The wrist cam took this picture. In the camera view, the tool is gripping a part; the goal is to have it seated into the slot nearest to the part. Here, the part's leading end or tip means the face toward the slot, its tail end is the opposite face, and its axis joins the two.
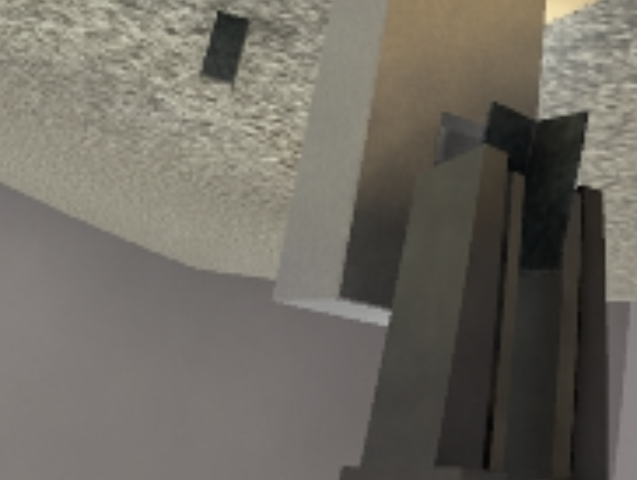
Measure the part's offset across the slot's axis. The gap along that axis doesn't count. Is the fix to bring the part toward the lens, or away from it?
Away from the lens, 9.1 mm.

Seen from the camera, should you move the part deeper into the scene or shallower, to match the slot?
Deeper

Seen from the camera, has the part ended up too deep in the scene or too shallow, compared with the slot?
Too shallow

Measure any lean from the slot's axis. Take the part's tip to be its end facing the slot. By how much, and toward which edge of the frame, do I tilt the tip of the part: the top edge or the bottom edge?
4.6° toward the bottom edge

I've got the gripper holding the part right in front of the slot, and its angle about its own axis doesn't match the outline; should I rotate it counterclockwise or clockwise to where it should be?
Rotate it 4.6° counterclockwise.

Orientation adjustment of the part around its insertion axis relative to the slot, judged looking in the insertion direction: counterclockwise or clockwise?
counterclockwise
